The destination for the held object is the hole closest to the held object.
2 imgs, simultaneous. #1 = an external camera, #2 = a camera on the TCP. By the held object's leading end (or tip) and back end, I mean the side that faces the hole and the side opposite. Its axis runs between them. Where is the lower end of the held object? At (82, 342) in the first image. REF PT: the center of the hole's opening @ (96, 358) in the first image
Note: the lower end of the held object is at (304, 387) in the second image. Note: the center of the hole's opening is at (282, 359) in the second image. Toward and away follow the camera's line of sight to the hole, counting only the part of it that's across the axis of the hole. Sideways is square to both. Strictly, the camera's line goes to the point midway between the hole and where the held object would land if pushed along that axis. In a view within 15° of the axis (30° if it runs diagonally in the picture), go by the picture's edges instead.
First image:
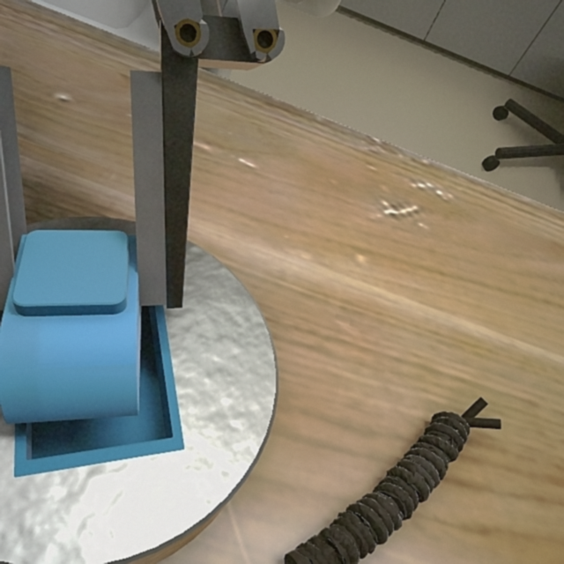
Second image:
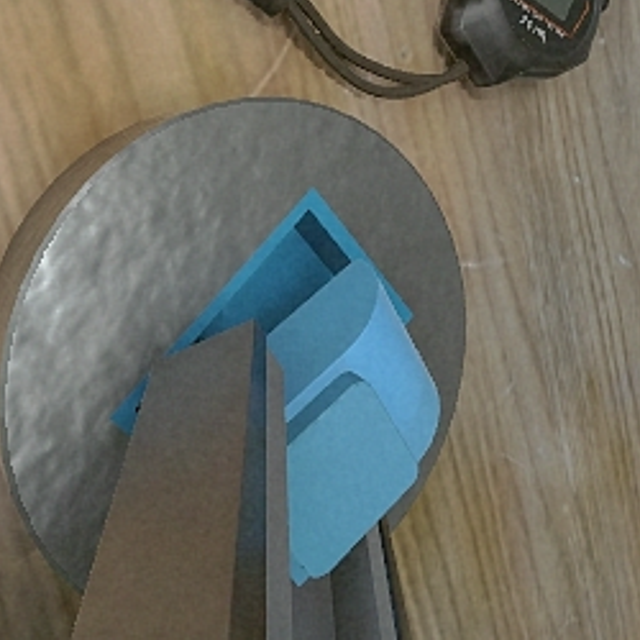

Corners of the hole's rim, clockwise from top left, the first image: (27, 287), (151, 281), (173, 437), (26, 460)
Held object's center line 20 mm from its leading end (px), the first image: (72, 297)
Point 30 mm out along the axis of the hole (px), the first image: (96, 304)
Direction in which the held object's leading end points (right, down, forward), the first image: [-0.16, 0.66, 0.73]
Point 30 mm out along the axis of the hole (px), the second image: (373, 402)
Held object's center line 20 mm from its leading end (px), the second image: (362, 437)
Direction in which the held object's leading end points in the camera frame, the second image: [-0.48, -0.16, 0.86]
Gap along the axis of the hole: 7 mm
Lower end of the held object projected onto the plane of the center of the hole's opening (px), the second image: (286, 377)
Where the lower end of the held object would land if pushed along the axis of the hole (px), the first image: (83, 354)
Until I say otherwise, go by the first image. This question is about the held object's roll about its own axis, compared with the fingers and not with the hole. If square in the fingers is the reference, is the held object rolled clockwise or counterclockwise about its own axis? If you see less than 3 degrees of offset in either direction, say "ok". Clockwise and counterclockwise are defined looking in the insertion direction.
ok
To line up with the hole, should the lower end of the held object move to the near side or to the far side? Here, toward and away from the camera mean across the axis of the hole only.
Near side
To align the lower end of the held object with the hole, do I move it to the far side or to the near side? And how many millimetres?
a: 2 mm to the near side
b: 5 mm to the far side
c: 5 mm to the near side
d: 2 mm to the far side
a
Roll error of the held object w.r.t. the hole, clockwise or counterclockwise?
Clockwise
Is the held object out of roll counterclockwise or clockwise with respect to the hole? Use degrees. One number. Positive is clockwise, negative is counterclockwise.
7
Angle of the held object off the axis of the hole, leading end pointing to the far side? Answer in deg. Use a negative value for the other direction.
-8
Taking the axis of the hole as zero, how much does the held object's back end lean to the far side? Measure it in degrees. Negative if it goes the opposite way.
8
